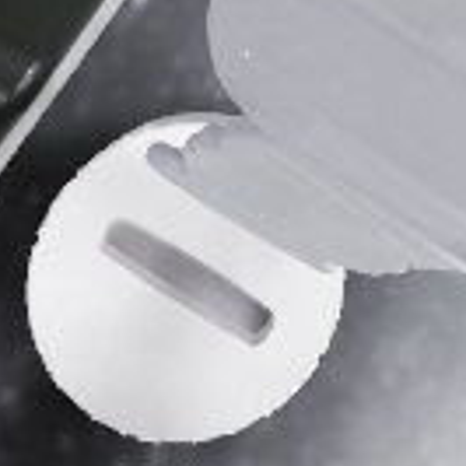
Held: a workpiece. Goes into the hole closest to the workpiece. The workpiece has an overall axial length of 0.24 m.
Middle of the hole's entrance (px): (188, 281)
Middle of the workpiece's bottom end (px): (224, 205)
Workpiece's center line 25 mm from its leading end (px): (257, 200)
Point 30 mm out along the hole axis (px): (179, 318)
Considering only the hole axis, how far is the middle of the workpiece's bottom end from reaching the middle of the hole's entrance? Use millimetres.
Unclear when looking along the axis: roughly 0 to 8 mm. A side view would settle it.
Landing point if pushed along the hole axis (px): (225, 204)
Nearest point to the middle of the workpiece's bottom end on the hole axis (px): (187, 282)
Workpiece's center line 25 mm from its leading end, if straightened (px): (222, 225)
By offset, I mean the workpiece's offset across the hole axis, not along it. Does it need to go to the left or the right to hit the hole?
left
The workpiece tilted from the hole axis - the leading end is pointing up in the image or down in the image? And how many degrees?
6° down
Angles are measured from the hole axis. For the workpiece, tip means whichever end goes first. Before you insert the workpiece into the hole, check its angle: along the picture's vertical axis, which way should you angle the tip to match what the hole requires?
Up
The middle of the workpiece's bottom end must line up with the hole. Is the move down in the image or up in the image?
Down
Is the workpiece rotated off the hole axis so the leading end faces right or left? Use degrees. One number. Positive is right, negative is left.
-9
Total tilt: 11°
